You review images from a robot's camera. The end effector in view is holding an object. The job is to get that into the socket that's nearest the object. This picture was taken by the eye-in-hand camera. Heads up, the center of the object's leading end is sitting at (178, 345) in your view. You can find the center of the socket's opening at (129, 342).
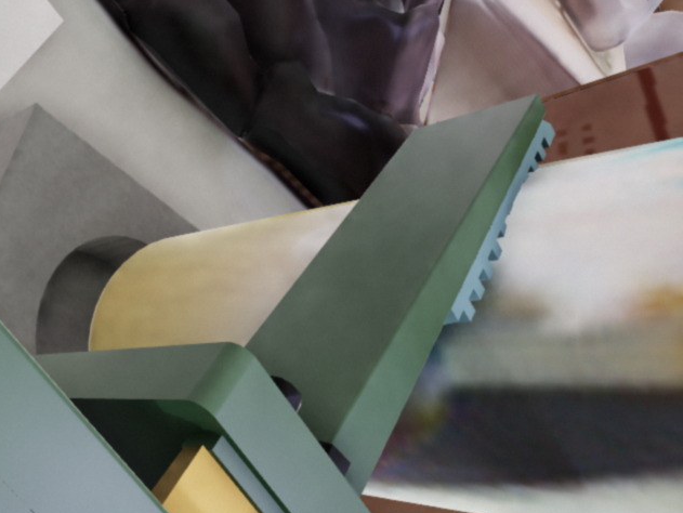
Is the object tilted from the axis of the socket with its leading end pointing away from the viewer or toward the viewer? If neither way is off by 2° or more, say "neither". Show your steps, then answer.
If it were straight, the object would be seen about 46° from end-on
It's seen about 37° from end-on
Its back end leans 46 - 37 = 9° toward the viewer, so its leading end points away from the viewer
So: away

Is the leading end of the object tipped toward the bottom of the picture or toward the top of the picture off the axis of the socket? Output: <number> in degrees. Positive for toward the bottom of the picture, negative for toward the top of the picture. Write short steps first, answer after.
Leading end at (178, 345)
50 mm back along its center line: (317, 345)
If it were straight, that would be at (336, 319)
The difference has a component of 22.1 px toward the bottom of the picture
At about 4.59 px/mm, that's 22.1 / 4.59 = 4.8 mm
Its back end leans asin(4.8 / 50) = 6° that way, so its leading end points toward the top of the picture
So: -6

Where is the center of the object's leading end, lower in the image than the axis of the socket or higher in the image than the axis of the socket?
lower

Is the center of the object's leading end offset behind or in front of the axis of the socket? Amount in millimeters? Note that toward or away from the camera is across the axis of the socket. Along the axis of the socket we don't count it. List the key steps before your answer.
Leading end at (178, 345), socket at (129, 342)
Gap along the axis ≈ 13.6 mm
Pushed straight in, it lands at (143, 351)
Its miss has a component of 12.7 px away from the viewer
Scale that way ≈ 2.75 px/mm
Offset = 12.7 / 2.75 = 4.6 mm
So: behind, 4.6 mm
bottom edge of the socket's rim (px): (145, 455)
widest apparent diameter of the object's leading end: 213 px
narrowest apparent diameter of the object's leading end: 169 px
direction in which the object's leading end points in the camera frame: [-0.69, 0.13, 0.72]
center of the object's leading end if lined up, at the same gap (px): (164, 336)
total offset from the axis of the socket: 5.5 mm
